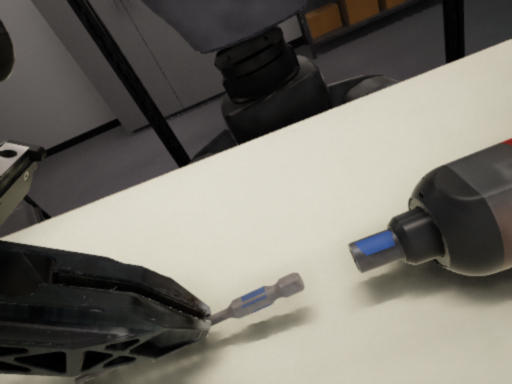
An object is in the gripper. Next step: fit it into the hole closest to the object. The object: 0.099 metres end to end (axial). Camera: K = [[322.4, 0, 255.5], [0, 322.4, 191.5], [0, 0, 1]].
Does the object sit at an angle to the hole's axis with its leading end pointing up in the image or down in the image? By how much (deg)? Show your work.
Leading end at (301, 280)
50 mm back along its center line: (179, 335)
If it were straight, that would be at (171, 327)
The difference has a component of 10.0 px down in the image
At about 2.9 px/mm, that's 10.0 / 2.9 = 3.4 mm
Its rear end leans asin(3.4 / 50) = 4° that way, so its leading end points up in the image
Answer: up, 4°
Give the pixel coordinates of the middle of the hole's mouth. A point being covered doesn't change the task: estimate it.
(354, 258)
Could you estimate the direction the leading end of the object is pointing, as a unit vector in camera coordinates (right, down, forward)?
[0.87, -0.46, -0.19]
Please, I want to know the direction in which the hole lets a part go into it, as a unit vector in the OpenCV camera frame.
[0.92, -0.38, -0.13]
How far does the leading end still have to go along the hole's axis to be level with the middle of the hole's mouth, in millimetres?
19.1 mm
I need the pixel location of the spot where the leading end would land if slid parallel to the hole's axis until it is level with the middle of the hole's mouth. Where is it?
(354, 260)
